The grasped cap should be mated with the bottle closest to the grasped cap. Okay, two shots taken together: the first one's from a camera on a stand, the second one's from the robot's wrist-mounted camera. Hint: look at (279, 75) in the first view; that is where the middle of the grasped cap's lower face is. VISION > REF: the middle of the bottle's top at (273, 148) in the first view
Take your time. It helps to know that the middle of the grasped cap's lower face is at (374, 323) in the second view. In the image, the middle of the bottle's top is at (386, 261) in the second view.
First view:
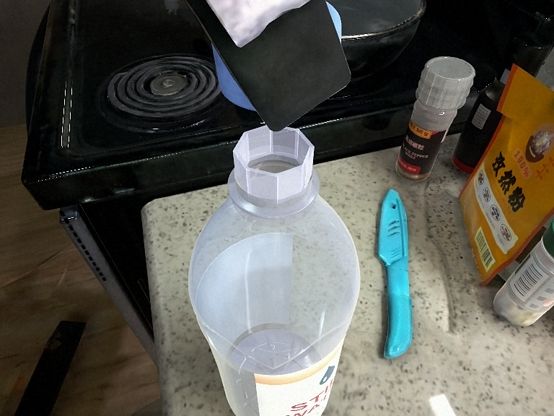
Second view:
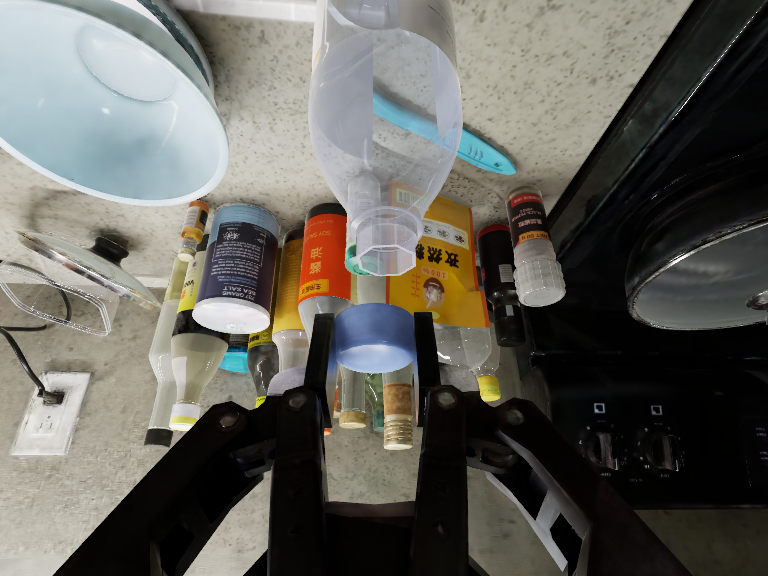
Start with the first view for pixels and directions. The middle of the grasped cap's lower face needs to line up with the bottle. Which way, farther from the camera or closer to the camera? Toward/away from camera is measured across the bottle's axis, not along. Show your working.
The first view: leading end at (279, 75), bottle at (273, 148)
The second view: leading end at (374, 323), bottle at (386, 261)
Let g be the gap along the axis, d the offset away from the first view's camera, and s the offset to the right in the first view
s ≈ 1.7 mm
In the first view it looks 19.0 mm out along the axis: 0.76 g + 0.65 d - 0.01 s = 19.0
In the second view it looks -5.1 mm across the axis (right is positive): 0.92 d - 0.39 s = -5.1
Solving: g = 29.1 mm, d = -4.8 mm
=> farther
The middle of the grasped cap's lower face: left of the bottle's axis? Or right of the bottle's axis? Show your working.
Leading end at (279, 75), bottle at (273, 148)
Gap along the axis ≈ 29.0 mm
Pushed straight on, it lands at (279, 158)
Its miss has a component of 5.2 px right
Scale that way ≈ 3.08 px/mm
Offset = 5.2 / 3.08 = 1.7 mm
=> right
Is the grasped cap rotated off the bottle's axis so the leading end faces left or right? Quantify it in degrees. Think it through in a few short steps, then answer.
Leading end at (279, 75)
10 mm back along its center line: (276, 39)
If it were straight, that would be at (279, 38)
The difference has a component of 3.2 px left
At about 4.08 px/mm, that's 3.2 / 4.08 = 0.8 mm
Its rear end leans asin(0.8 / 10) = 5° that way, so its leading end points right
=> right, 5°
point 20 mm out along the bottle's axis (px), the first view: (273, 95)
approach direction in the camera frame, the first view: [0.00, 0.66, 0.75]
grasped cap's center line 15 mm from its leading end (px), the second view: (374, 358)
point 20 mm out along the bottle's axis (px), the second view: (387, 303)
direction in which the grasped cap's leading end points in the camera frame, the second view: [-0.01, -0.84, 0.55]
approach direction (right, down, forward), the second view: [-0.01, -0.88, 0.48]
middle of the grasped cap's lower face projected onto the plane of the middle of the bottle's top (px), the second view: (374, 261)
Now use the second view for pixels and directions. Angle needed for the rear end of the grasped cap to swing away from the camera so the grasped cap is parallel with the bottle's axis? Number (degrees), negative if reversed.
+5
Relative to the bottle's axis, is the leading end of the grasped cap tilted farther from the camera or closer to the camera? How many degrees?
farther, 5°
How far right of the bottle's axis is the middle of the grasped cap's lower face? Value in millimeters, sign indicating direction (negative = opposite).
-5.1
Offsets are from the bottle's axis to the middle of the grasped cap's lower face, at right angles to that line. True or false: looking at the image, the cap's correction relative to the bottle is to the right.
True
